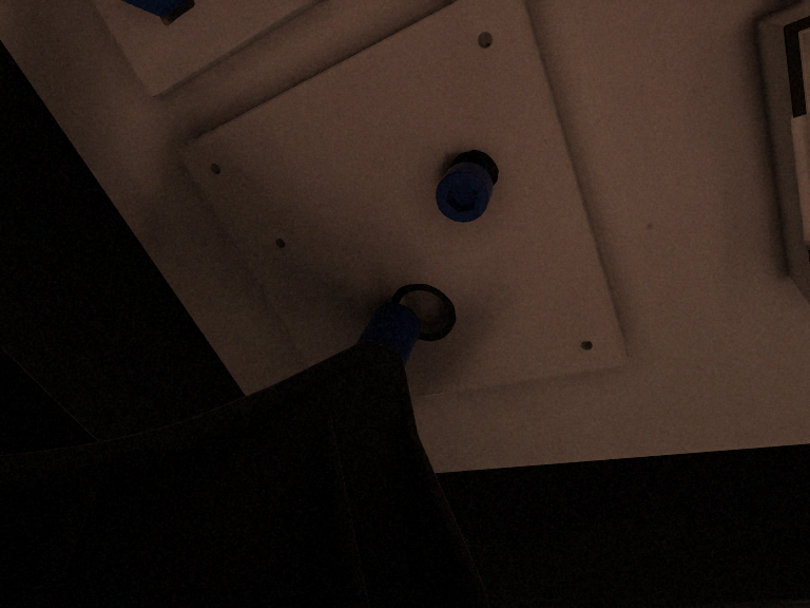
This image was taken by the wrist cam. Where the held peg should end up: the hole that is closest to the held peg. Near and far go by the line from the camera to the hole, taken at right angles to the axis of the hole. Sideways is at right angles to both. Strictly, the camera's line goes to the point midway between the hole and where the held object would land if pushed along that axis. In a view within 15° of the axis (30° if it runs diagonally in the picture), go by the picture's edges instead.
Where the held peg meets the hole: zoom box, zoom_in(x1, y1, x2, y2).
zoom_in(320, 230, 490, 400)
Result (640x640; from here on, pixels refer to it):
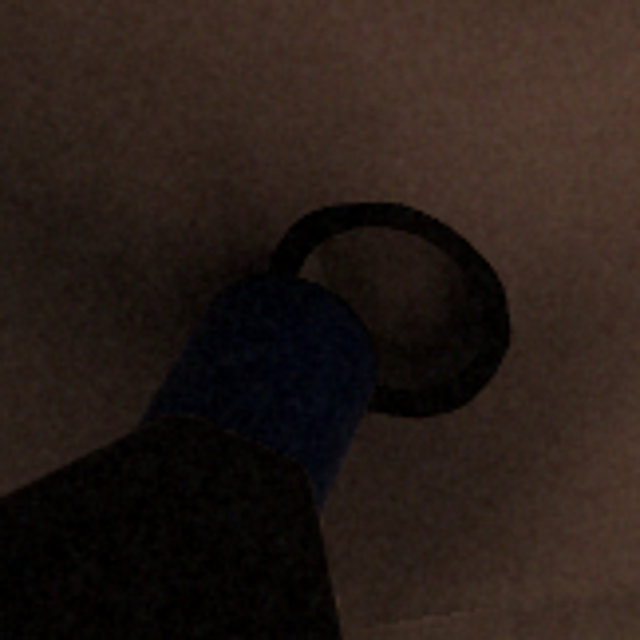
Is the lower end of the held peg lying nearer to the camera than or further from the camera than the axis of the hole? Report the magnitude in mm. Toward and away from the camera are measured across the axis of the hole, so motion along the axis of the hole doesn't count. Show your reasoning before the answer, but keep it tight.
Leading end at [289, 351], hole at [387, 313]
Gap along the axis ≈ 4.9 mm
Pushed straight in, it lands at [305, 321]
Its miss has a component of 44.8 px further from the camera
Scale that way ≈ 9.19 px/mm
Offset = 44.8 / 9.19 = 4.9 mm
Final answer: further, 4.9 mm
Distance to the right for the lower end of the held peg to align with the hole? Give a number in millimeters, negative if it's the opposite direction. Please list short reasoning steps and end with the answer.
Leading end at [289, 351], hole at [387, 313]
Gap along the axis ≈ 4.9 mm
Pushed straight in, it lands at [305, 321]
Its miss has a component of 69.4 px to the left
Scale that way ≈ 11.4 px/mm
Offset = 69.4 / 11.4 = 6.1 mm
Final answer: 6.1
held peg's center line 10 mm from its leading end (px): [255, 417]
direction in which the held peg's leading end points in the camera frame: [0.27, -0.51, 0.82]
